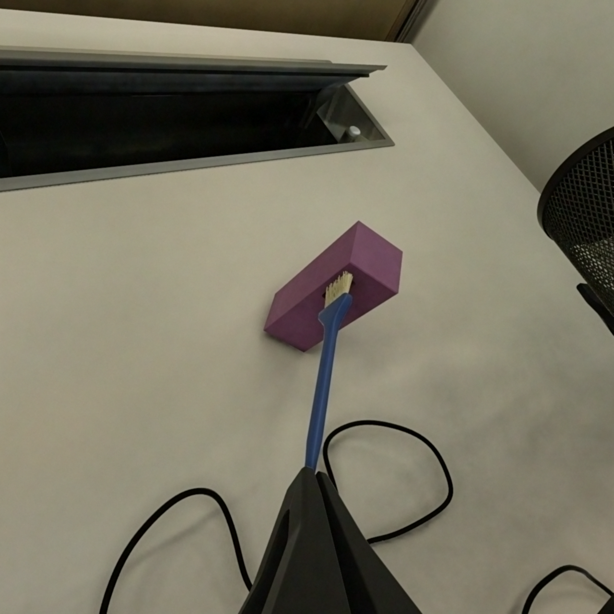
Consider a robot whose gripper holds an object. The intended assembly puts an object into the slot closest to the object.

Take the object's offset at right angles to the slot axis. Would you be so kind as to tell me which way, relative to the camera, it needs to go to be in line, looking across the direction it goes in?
Away from the camera
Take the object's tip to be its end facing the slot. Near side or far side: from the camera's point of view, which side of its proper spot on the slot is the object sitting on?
Near side
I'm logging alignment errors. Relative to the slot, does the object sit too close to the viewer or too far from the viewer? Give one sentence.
It sits too close to the viewer.
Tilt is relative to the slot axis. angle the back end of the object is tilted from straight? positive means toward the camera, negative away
+7°
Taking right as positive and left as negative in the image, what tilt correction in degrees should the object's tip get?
2°
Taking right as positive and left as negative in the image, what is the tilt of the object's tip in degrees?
-2°
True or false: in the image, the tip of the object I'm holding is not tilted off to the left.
False
